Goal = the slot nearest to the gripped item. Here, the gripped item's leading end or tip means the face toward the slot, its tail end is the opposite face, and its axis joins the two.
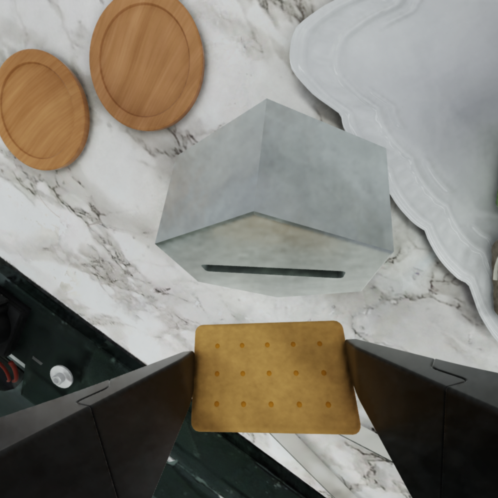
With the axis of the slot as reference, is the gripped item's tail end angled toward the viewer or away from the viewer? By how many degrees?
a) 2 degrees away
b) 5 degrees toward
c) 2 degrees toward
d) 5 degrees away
b
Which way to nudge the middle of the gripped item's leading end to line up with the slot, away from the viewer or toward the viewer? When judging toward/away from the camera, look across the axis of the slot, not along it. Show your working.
Leading end at (266, 323), slot at (270, 271)
Gap along the axis ≈ 21.5 mm
Pushed straight in, it lands at (270, 273)
Its miss has a component of 1.8 px away from the viewer
Scale that way ≈ 0.74 px/mm
Offset = 1.8 / 0.74 = 2.4 mm
Final answer: Toward
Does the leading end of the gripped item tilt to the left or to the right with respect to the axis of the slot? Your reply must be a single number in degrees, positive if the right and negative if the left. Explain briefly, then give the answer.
Leading end at (266, 323)
30 mm back along its center line: (269, 408)
If it were straight, that would be at (259, 406)
The difference has a component of 9.9 px to the right
At about 2.79 px/mm, that's 9.9 / 2.79 = 3.5 mm
Its tail end leans asin(3.5 / 30) = 7° that way, so its leading end points to the left
Final answer: -7
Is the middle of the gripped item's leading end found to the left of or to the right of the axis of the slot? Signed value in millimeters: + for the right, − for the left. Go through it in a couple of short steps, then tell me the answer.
Leading end at (266, 323), slot at (270, 271)
Gap along the axis ≈ 21.5 mm
Pushed straight in, it lands at (270, 273)
Its miss has a component of 1.1 px to the right
Scale that way ≈ 2.37 px/mm
Offset = 1.1 / 2.37 = 0.5 mm
Final answer: 0.5
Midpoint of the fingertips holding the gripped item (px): (270, 354)
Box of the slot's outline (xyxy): [199, 264, 346, 278]
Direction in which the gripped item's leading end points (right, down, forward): [0.00, -0.91, 0.42]
